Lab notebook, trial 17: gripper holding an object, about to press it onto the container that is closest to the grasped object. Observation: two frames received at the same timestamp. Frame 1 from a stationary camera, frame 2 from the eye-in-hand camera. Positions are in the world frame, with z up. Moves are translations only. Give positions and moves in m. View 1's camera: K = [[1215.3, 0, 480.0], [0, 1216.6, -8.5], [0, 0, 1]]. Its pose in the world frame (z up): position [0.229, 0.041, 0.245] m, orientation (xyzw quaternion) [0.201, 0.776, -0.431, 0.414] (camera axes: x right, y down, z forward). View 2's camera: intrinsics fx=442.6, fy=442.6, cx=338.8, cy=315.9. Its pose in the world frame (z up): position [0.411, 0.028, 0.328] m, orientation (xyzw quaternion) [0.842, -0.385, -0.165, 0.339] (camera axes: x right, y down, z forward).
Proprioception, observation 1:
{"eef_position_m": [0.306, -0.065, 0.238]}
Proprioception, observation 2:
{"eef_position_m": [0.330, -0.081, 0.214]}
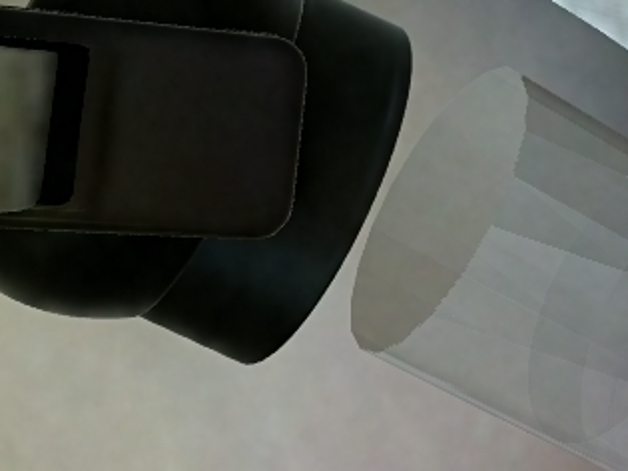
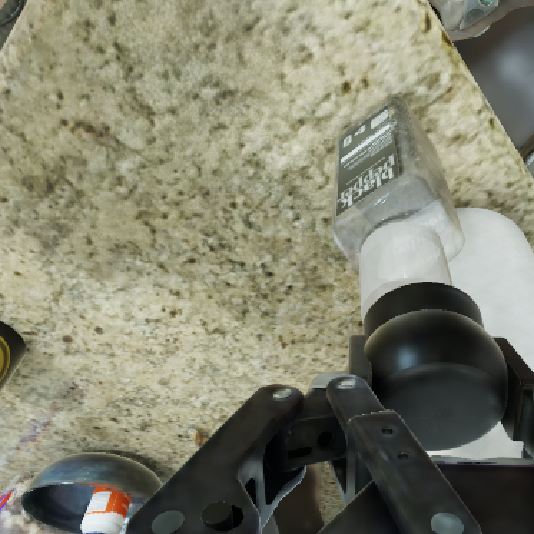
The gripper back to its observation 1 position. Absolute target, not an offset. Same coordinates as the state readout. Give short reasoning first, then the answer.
Now at [0.330, -0.081, 0.214]
Move by [-0.024, 0.016, 0.024]
x: 0.330 - 0.024 = 0.306
y: -0.081 + 0.016 = -0.065
z: 0.214 + 0.024 = 0.238
=> [0.306, -0.065, 0.238]
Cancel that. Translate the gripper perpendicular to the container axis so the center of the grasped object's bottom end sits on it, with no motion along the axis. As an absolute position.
[0.324, -0.082, 0.214]
